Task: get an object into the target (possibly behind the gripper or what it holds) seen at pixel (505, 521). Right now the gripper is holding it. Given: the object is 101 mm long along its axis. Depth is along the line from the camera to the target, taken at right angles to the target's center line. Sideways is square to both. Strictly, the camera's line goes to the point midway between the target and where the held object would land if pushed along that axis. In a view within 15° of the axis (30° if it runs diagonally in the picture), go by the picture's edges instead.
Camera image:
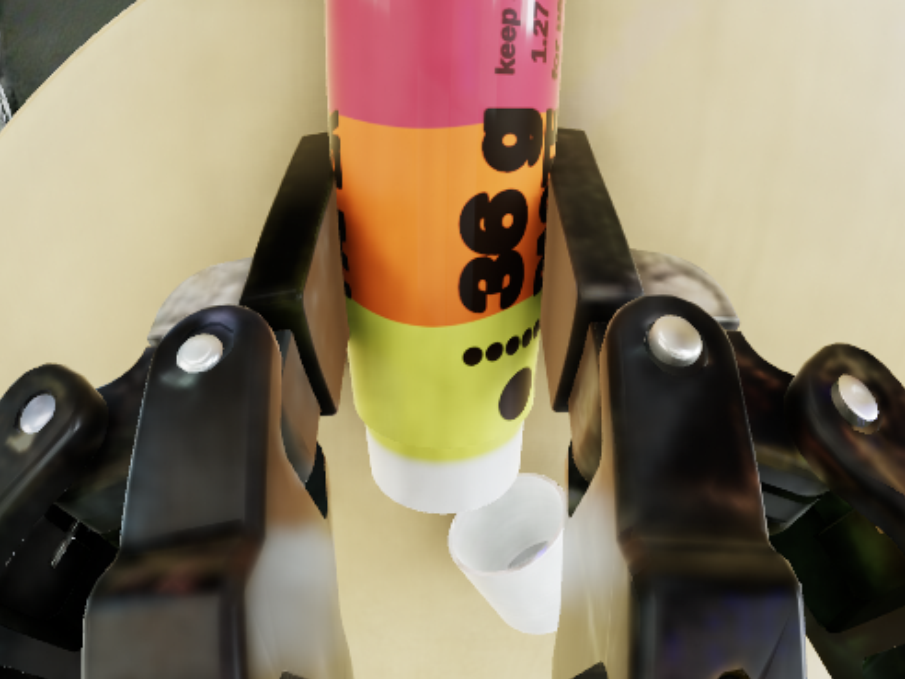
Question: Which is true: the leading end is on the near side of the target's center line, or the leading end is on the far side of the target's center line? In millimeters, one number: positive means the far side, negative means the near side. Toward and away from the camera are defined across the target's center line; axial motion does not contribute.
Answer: -8.3

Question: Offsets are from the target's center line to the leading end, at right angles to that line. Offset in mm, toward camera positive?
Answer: 8.3 mm

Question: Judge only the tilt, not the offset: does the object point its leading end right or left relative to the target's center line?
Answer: left

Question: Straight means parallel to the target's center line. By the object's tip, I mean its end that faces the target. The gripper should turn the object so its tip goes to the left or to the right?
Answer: So the tip goes to the right.
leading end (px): (445, 461)
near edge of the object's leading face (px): (471, 511)
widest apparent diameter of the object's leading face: 148 px
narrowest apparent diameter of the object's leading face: 97 px
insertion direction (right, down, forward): [0.41, 0.69, 0.59]
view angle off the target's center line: 46 degrees
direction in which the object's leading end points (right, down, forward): [-0.03, 0.78, 0.63]
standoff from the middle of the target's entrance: 29.0 mm
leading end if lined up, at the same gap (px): (446, 430)
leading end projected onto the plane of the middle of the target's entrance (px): (508, 551)
